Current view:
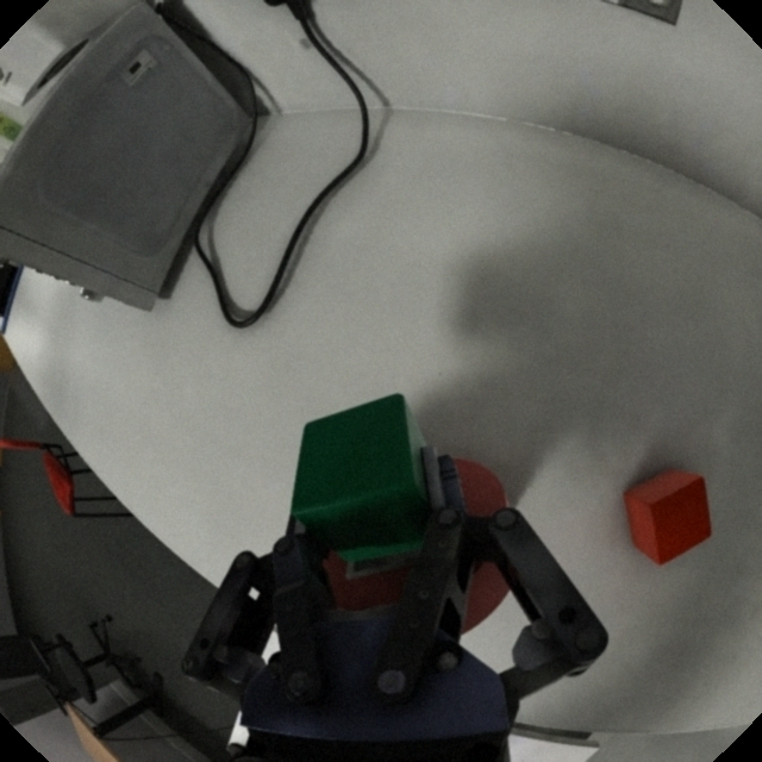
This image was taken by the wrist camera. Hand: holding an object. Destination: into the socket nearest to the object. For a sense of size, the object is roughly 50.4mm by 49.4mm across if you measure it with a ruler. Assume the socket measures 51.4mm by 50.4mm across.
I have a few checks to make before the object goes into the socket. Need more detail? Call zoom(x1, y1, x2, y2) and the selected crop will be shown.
zoom(240, 370, 510, 640)
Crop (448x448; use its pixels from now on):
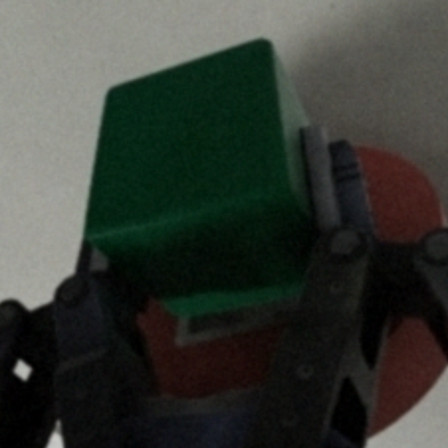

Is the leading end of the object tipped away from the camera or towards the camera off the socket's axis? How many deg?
Away, 18°

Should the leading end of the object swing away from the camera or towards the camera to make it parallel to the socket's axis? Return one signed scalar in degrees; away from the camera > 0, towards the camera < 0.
-18

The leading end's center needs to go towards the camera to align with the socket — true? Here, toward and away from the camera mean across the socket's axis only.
No

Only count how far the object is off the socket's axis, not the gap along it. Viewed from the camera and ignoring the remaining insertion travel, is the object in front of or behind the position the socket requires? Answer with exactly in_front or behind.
in_front

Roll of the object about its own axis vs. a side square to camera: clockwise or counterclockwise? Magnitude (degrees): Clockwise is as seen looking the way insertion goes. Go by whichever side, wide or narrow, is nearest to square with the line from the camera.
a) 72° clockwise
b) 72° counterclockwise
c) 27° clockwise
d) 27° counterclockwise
c
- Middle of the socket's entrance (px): (266, 255)
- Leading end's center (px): (253, 231)
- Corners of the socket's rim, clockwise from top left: (204, 226), (334, 182), (349, 290), (186, 335)
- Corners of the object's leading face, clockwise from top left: (180, 185), (320, 146), (345, 286), (177, 320)
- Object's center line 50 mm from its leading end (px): (180, 130)
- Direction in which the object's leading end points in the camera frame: [0.37, 0.74, 0.57]
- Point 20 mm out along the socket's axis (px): (238, 212)

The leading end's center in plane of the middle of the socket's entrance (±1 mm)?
No
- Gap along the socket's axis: 14 mm
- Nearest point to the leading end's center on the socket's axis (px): (247, 226)
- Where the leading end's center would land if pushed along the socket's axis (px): (272, 261)
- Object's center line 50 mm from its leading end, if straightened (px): (171, 98)
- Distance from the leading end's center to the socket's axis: 4 mm
